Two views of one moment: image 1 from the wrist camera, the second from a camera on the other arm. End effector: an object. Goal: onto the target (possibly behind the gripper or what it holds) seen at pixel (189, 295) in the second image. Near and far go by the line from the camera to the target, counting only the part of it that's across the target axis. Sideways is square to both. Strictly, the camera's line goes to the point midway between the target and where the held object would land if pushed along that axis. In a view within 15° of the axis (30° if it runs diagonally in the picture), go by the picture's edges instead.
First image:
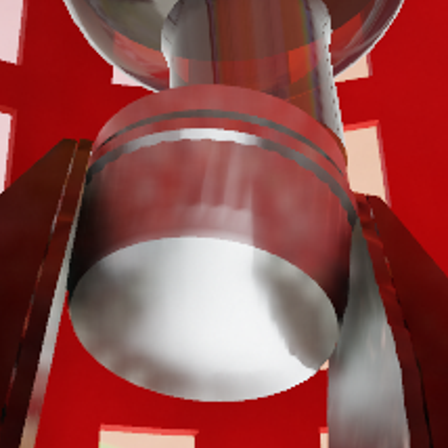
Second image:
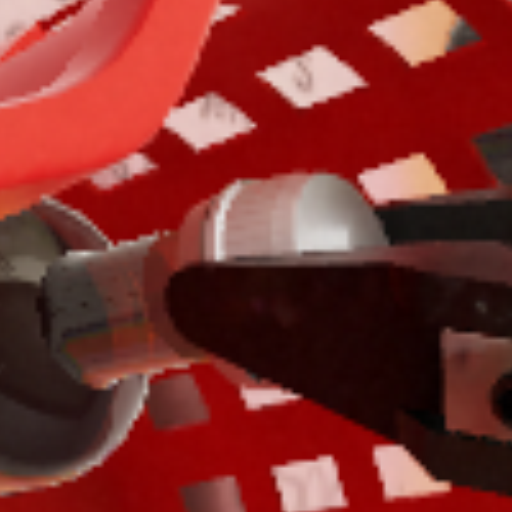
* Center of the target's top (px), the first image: (261, 169)
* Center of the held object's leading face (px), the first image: (217, 174)
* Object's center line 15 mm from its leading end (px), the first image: (202, 323)
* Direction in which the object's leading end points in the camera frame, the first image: [0.11, -0.71, 0.70]
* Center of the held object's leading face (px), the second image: (234, 295)
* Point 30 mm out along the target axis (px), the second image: (406, 248)
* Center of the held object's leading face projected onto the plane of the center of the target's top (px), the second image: (218, 298)
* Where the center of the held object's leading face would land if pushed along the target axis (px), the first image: (215, 153)
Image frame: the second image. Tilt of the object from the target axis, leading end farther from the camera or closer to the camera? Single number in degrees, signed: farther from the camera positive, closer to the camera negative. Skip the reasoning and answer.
-8.2
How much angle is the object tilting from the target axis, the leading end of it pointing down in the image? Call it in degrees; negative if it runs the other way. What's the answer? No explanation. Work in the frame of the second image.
1.0
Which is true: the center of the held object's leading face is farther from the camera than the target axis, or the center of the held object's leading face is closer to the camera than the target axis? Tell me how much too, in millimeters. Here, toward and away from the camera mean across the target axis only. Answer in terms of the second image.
Farther, 4.4 mm
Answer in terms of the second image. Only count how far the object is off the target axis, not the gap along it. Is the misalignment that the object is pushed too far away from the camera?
Yes
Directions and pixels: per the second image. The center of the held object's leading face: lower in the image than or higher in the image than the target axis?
Lower
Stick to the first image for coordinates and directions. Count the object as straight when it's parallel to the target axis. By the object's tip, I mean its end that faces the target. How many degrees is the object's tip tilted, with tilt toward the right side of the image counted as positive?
8.0°
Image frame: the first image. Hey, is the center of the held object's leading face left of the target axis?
Yes
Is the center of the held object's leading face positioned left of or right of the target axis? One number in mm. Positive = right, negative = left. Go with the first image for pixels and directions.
-3.6
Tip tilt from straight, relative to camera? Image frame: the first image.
2.3° away from the camera.
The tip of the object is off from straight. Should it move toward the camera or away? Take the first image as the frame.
toward
